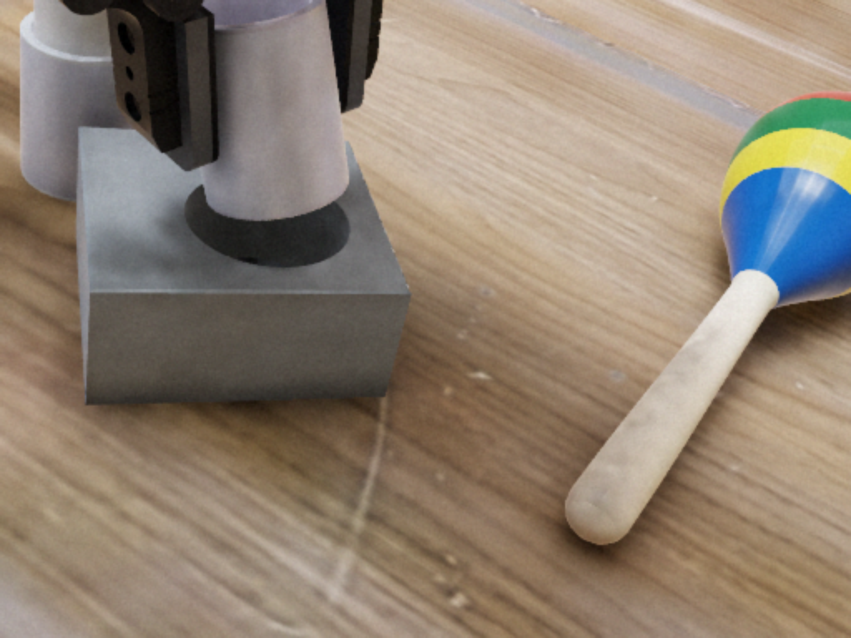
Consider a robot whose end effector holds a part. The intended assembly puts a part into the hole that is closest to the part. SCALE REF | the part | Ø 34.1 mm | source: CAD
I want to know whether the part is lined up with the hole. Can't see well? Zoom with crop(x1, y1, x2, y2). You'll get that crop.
crop(20, 0, 500, 480)
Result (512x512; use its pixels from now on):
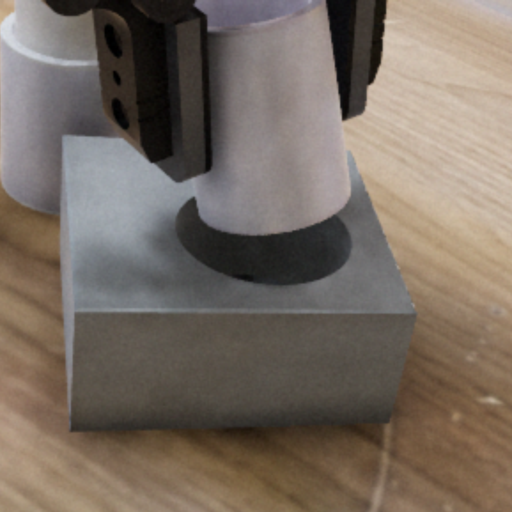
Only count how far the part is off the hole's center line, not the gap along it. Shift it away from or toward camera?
Toward
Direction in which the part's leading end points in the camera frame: [0.09, 0.85, 0.52]
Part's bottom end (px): (275, 201)
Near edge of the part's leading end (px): (267, 235)
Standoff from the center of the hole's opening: 7.2 mm
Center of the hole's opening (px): (264, 232)
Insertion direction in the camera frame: [-0.21, 0.77, 0.60]
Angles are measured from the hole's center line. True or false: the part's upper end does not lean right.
true
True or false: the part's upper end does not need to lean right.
false
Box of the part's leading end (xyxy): [199, 170, 351, 236]
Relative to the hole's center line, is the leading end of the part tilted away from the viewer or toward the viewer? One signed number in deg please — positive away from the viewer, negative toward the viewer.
-7.0
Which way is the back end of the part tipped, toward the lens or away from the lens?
Away from the lens
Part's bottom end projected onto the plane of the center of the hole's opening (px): (271, 228)
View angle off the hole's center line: 56.7°
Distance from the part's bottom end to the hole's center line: 2.2 mm
